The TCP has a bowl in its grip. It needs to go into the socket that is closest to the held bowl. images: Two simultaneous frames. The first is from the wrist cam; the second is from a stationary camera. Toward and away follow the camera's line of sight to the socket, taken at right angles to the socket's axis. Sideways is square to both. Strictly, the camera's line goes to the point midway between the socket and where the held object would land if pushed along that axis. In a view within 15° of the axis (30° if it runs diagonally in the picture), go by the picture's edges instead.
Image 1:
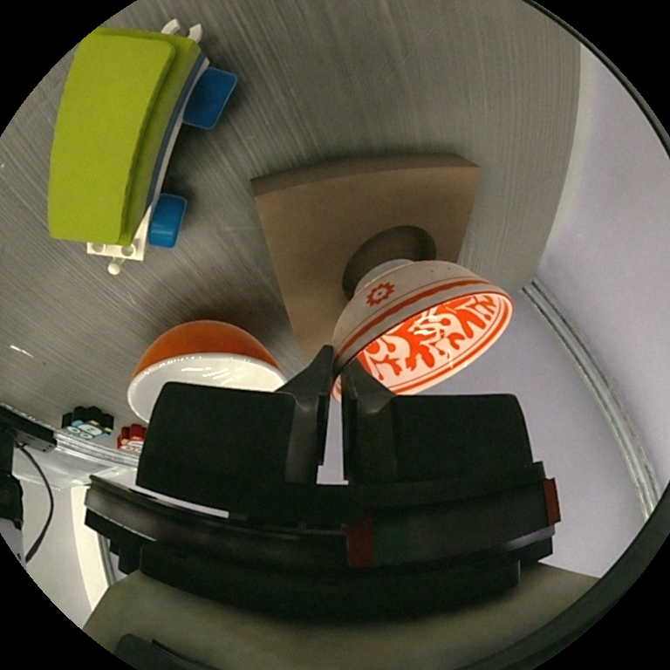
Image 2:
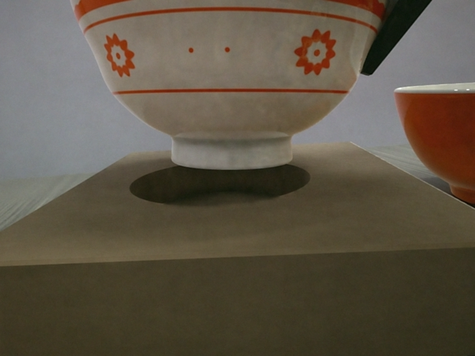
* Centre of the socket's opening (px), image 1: (392,271)
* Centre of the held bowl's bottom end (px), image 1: (388,287)
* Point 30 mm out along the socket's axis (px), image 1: (414,302)
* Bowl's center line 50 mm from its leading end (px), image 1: (422,348)
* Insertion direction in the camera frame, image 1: [-0.33, -0.76, 0.56]
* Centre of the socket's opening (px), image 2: (220,177)
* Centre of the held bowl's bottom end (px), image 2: (232,160)
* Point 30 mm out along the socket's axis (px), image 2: (215,102)
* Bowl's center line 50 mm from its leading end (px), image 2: (231,35)
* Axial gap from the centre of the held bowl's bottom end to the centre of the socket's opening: 5.5 mm
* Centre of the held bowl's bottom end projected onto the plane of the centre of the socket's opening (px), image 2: (232,172)
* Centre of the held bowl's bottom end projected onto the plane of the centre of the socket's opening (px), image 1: (385,282)

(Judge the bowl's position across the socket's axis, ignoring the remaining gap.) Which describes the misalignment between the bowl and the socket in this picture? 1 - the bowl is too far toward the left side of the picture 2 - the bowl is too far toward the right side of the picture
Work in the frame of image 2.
2

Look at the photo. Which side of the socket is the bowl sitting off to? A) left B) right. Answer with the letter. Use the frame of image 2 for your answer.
B

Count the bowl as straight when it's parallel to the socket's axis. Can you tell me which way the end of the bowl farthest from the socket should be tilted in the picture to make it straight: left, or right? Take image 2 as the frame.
Left

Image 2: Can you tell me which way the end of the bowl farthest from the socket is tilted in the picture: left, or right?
Right

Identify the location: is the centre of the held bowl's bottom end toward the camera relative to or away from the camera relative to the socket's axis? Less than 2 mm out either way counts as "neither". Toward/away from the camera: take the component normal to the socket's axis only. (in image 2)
Away

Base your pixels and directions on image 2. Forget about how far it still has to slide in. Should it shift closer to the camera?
Yes

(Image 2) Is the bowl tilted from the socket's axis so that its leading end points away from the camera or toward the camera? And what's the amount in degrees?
Toward, 3°

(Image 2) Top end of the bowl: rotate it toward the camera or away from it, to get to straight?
Toward
